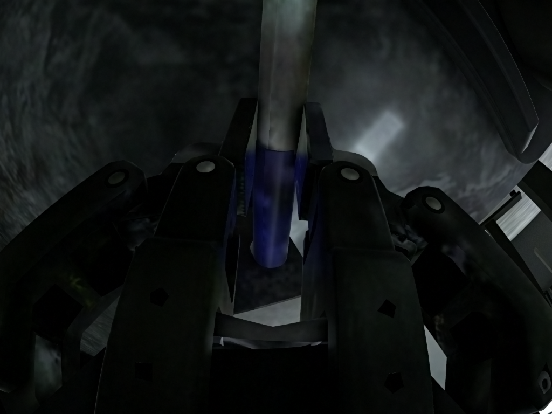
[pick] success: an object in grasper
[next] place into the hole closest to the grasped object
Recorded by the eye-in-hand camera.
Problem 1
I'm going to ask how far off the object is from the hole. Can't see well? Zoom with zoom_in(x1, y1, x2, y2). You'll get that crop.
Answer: zoom_in(150, 130, 370, 350)
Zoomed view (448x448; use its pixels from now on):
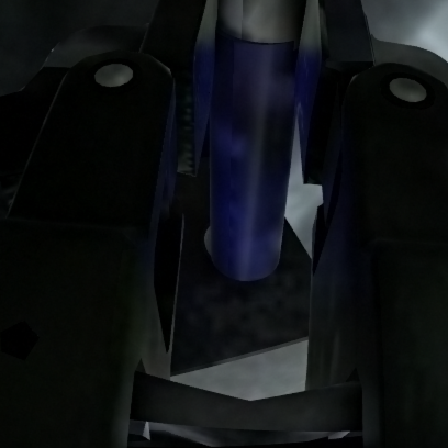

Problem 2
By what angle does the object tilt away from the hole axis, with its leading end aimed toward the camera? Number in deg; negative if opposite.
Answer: -3

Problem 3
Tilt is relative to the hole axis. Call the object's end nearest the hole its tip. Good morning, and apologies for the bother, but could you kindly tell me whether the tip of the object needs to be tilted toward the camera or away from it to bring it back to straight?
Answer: Toward

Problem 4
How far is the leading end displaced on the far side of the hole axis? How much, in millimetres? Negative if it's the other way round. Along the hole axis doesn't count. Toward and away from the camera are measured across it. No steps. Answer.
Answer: -10.9

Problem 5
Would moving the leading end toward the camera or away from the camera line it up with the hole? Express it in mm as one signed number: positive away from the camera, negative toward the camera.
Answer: 10.9

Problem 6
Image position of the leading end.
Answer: (245, 255)

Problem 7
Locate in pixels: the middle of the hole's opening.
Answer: (241, 242)

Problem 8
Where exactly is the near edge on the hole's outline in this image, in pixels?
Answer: (234, 270)

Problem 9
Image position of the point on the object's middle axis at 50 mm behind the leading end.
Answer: (249, 84)

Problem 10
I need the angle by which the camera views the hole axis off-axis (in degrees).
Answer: 44°

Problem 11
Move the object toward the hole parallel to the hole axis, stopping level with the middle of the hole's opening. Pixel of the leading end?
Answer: (240, 272)

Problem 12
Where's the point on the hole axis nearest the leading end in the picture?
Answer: (246, 224)
